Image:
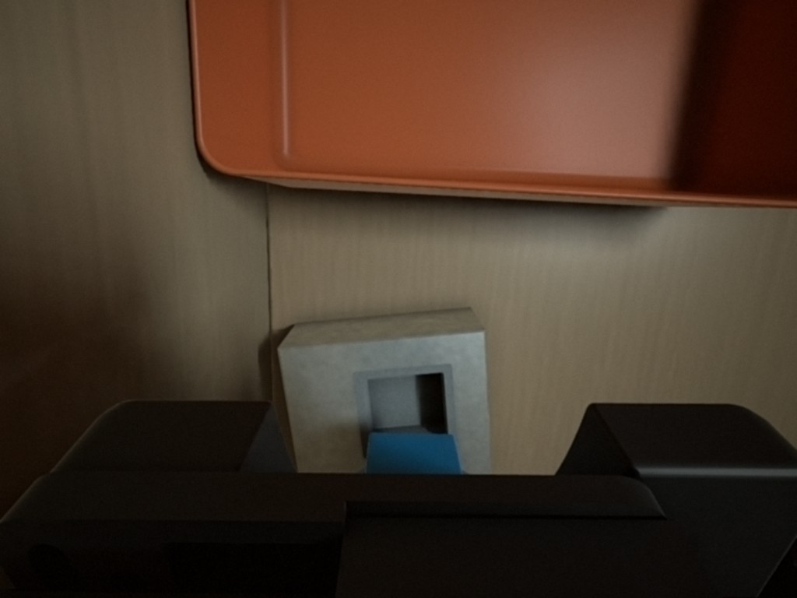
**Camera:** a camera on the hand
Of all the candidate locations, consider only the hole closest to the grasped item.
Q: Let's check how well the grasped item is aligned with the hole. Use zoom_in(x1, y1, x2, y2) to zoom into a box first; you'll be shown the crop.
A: zoom_in(310, 300, 530, 520)
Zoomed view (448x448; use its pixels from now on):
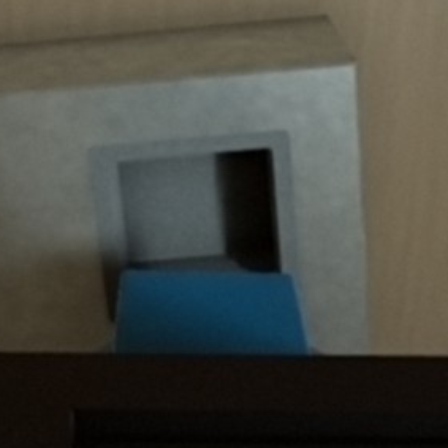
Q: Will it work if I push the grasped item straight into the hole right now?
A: No. Twist the grasped item 7 degrees counterclockwise, as seen from its rear end. Shift the grasped item 9.2 mm closer to the camera. Then guide it straight in.
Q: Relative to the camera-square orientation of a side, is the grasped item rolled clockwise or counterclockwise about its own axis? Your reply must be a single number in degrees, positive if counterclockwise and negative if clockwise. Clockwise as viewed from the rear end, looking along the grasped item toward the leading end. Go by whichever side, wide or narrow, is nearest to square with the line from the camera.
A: -4
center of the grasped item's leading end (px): [205, 343]
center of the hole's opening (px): [196, 229]
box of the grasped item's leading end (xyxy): [120, 267, 294, 416]
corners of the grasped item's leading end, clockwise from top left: [121, 267], [294, 271], [285, 416], [120, 413]
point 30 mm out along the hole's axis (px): [200, 316]
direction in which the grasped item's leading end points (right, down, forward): [0.00, -0.25, 0.97]
